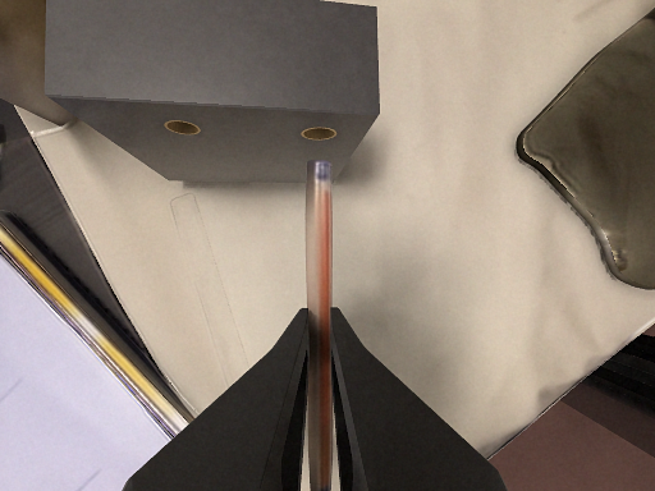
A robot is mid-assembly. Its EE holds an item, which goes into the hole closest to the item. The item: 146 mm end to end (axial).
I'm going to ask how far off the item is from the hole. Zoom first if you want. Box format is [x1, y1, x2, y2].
[240, 50, 440, 250]
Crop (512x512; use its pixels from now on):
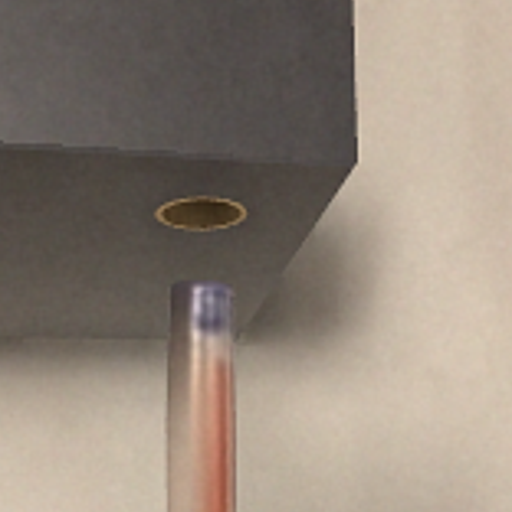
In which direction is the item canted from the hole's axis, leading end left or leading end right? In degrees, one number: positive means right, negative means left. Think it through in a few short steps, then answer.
Leading end at (201, 286)
30 mm back along its center line: (202, 490)
If it were straight, that would be at (205, 489)
The difference has a component of 3.6 px left
At about 6.83 px/mm, that's 3.6 / 6.83 = 0.5 mm
Its back end leans asin(0.5 / 30) = 1° that way, so its leading end points right
Answer: +1
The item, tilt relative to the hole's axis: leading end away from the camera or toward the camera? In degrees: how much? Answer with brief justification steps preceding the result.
If it were straight, the item would be seen about 72° from end-on
It's seen about 77° from end-on
Its back end leans 77 - 72 = 5° away from the camera, so its leading end points toward the camera
Answer: 5 degrees toward
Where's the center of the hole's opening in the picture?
(201, 214)
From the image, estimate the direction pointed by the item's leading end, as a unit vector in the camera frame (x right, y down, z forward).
[0.00, -1.00, -0.05]
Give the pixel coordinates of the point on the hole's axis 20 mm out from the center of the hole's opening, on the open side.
(204, 349)
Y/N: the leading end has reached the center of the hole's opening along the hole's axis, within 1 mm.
No
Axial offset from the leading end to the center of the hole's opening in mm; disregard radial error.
10.5 mm
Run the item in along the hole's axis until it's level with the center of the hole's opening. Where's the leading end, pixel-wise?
(200, 216)
